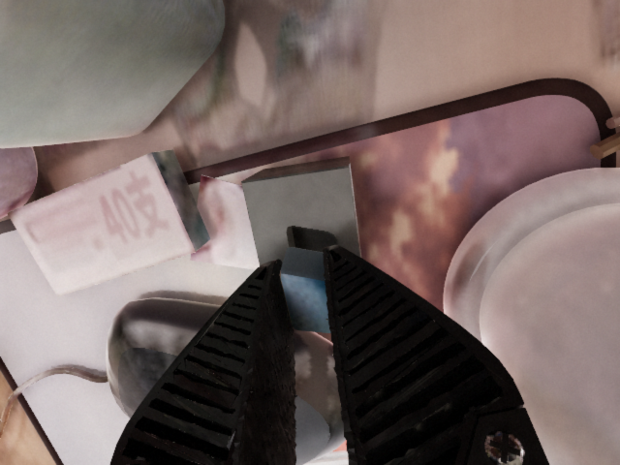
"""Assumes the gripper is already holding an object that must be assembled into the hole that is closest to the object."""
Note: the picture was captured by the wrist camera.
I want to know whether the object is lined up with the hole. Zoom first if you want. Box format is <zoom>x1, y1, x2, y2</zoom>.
<zoom>240, 180, 370, 310</zoom>
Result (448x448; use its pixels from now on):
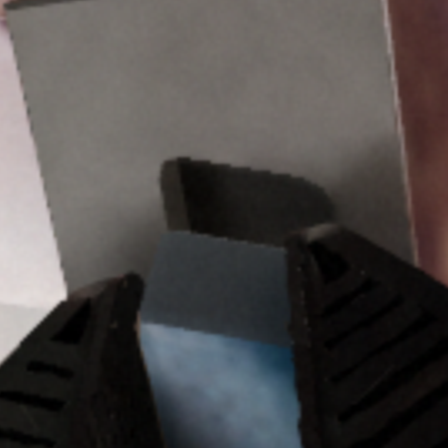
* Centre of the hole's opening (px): (263, 274)
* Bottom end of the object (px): (252, 322)
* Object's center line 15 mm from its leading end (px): (238, 427)
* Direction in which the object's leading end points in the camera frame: [0.08, -0.41, 0.91]
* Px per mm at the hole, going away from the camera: 9.7
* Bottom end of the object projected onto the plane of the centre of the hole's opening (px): (263, 274)

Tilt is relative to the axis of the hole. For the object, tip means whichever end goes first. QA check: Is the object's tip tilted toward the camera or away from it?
The tip is tilted 6° toward the camera.

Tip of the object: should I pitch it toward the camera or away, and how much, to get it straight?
Away, 6°
